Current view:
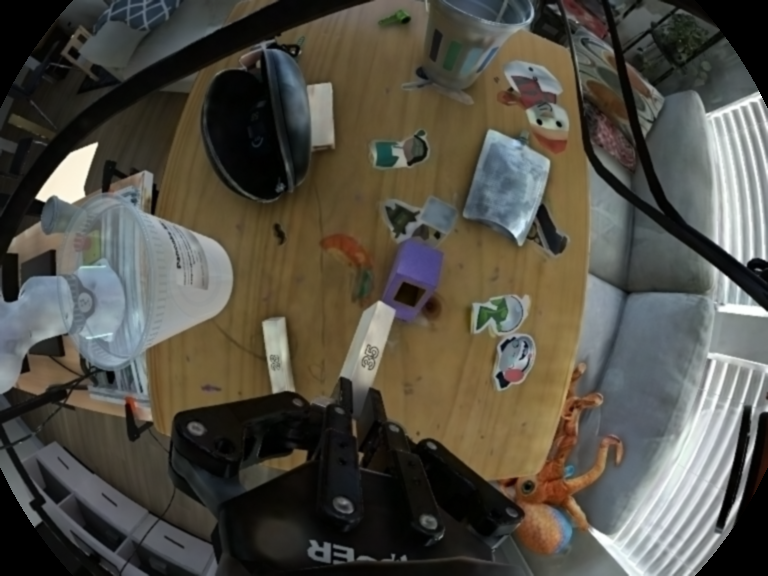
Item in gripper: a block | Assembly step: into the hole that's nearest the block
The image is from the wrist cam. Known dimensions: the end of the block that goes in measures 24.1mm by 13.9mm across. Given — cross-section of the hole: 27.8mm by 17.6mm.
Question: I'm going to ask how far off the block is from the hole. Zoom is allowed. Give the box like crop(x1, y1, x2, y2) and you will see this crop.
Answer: crop(250, 200, 460, 410)
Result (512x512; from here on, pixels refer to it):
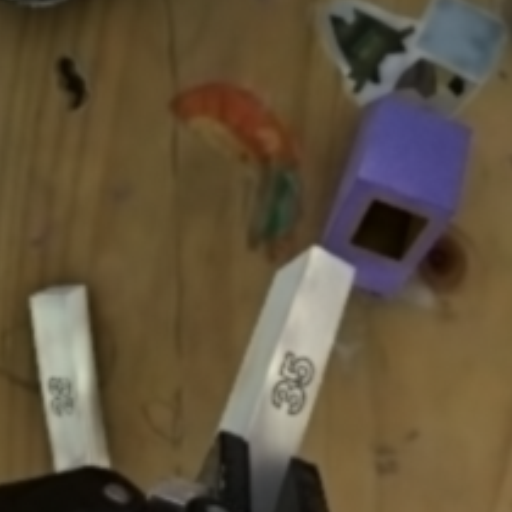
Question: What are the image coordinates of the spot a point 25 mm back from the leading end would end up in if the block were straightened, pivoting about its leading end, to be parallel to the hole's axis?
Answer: (289, 349)
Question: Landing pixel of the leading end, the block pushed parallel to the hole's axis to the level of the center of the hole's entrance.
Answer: (337, 202)
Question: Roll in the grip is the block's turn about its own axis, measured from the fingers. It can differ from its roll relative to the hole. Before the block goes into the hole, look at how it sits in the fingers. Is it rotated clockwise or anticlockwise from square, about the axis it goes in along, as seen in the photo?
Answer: It's rotated clockwise from square.
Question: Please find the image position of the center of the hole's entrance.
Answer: (387, 232)
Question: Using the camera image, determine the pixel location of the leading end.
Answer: (315, 269)
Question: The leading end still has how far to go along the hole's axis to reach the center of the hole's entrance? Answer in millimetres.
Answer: 23.5 mm
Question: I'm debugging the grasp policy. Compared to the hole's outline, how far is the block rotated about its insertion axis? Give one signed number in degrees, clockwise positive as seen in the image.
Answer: 16°
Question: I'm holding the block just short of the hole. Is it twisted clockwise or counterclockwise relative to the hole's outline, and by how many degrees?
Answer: Clockwise, 16 degrees.
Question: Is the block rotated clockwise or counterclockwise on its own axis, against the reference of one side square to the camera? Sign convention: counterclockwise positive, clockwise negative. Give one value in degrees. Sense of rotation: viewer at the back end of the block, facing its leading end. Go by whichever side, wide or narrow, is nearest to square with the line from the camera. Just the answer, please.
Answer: -20
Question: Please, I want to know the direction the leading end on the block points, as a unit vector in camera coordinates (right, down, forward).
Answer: [0.28, -0.80, 0.53]
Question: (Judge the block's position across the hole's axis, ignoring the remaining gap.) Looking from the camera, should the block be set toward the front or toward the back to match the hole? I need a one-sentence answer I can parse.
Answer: It should be set toward the back.
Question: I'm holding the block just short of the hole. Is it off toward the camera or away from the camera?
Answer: It's off toward the camera.
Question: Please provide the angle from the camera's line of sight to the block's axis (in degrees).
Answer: 62
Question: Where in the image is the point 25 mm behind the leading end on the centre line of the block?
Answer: (287, 348)
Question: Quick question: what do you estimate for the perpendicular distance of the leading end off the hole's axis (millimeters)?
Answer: 18.7
